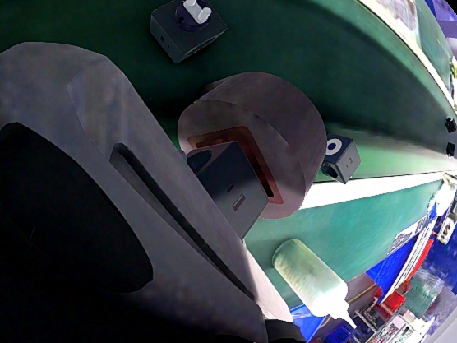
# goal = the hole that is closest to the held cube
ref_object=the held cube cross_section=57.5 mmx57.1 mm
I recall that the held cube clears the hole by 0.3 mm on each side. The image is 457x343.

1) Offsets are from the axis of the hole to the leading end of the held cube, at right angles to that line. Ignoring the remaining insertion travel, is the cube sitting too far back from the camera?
Yes.
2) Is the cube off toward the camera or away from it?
away
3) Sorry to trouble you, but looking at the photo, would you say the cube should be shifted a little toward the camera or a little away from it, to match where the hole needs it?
toward
